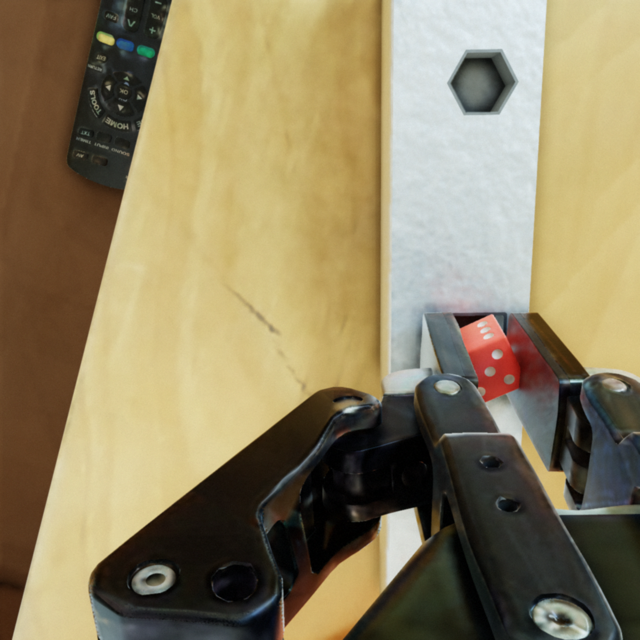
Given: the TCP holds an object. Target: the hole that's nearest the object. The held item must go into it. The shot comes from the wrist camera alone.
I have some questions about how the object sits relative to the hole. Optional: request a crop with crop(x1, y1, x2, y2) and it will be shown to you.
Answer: crop(380, 260, 520, 400)
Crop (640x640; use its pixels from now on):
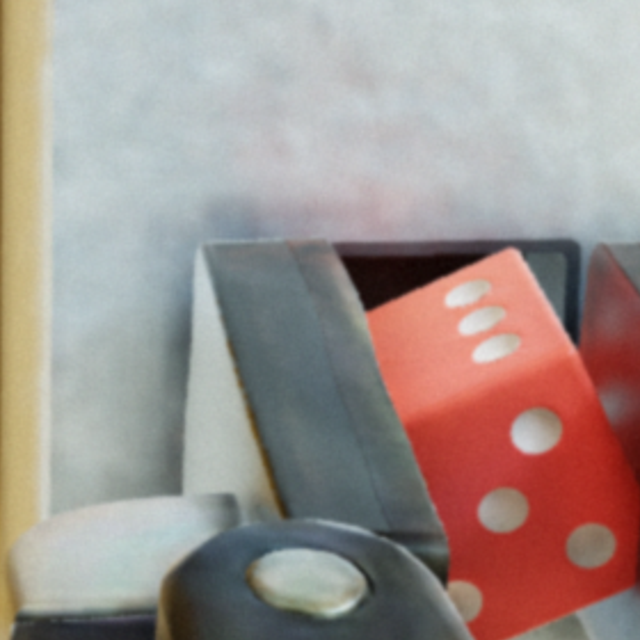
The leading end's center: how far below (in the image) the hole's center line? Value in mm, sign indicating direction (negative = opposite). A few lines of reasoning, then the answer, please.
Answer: Leading end at (443, 402), hole at (424, 387)
Gap along the axis ≈ 3.1 mm
Pushed straight in, it lands at (430, 387)
Its miss has a component of 0.3 px down in the image
Scale that way ≈ 17.14 px/mm
Offset = 0.3 / 17.14 = 0.0 mm
Answer: 0.0
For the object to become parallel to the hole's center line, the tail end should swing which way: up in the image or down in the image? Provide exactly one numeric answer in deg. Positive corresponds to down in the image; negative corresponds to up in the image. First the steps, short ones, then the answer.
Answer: Leading end at (443, 402)
10 mm back along its center line: (480, 481)
If it were straight, that would be at (487, 454)
The difference has a component of 27.9 px down in the image
At about 18.38 px/mm, that's 27.9 / 18.38 = 1.5 mm
Its tail end leans asin(1.5 / 10) = 9° that way, so its leading end points up in the image
Answer: -9
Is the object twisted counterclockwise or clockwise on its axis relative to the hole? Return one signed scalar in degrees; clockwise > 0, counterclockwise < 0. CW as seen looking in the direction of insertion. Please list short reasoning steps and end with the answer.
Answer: Across its leading end, its midline runs from (324, 454) to (563, 348)
Matched to the hole, that would run from (314, 402) to (572, 401)
So it's rolled about 27° counterclockwise
Answer: -27
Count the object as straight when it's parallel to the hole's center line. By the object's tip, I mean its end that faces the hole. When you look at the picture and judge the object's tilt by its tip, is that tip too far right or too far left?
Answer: The tip is too far right.
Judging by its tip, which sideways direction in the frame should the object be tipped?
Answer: Left
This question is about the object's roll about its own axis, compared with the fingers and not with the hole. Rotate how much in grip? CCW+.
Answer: -26°
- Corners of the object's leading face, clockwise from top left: (273, 351), (514, 241), (612, 452), (375, 555)
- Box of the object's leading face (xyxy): [273, 241, 612, 555]
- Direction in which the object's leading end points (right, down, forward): [0.03, -0.38, 0.93]
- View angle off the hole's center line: 20°
